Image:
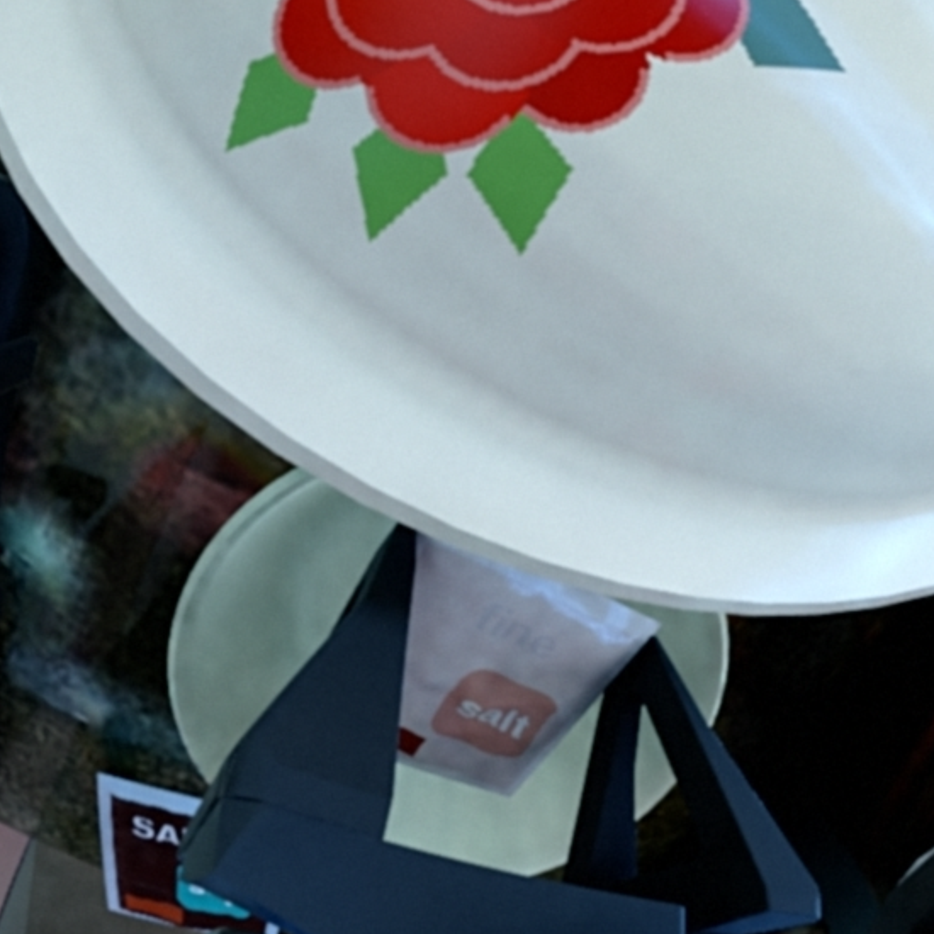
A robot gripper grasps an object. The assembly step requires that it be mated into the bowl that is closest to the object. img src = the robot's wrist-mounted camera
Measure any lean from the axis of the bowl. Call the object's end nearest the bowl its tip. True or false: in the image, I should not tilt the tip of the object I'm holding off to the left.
False
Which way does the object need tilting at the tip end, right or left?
Left
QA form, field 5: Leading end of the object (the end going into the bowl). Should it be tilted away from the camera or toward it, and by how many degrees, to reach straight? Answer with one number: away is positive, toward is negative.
4.9°
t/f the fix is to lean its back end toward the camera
true
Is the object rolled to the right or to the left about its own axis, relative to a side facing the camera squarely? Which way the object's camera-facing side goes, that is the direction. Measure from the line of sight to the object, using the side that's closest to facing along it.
Right
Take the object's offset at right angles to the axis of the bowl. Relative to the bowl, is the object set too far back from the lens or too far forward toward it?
Too far forward toward the lens, 20.9 mm.
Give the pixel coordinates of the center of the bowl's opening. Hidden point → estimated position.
[455, 718]
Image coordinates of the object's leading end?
[472, 680]
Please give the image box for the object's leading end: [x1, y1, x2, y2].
[298, 508, 661, 797]
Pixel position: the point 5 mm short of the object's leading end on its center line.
[473, 693]
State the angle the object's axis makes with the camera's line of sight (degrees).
41.5°
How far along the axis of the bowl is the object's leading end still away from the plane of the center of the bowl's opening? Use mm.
11.7 mm
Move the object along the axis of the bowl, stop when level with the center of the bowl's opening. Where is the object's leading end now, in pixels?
[468, 653]
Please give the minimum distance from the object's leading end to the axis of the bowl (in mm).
21.7 mm
